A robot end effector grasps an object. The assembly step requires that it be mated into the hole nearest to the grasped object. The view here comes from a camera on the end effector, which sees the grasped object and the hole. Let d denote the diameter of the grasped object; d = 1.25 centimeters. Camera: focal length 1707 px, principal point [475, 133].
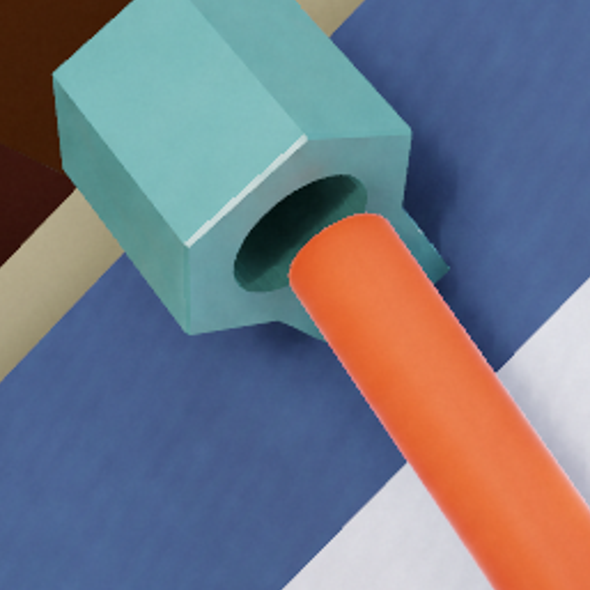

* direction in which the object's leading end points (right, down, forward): [-0.55, -0.72, 0.42]
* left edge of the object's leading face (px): [287, 281]

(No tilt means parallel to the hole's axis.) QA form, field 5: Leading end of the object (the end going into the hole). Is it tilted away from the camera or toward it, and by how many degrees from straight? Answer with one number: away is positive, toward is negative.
-3°

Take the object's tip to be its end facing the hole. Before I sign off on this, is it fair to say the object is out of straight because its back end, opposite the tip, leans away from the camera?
Yes
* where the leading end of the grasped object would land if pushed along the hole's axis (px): [325, 236]

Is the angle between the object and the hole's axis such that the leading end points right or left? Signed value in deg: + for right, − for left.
5

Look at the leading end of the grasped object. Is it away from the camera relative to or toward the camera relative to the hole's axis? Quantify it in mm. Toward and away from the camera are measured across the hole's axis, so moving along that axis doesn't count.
3.7 mm away

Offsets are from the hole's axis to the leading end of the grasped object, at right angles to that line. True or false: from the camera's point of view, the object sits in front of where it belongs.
False
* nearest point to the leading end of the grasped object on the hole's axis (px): [311, 246]
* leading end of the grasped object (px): [335, 247]
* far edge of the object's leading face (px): [350, 265]
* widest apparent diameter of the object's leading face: 117 px
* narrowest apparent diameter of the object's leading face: 48 px
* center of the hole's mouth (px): [301, 234]
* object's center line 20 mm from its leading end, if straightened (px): [445, 380]

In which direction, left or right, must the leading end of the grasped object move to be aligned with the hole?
left
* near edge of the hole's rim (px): [275, 204]
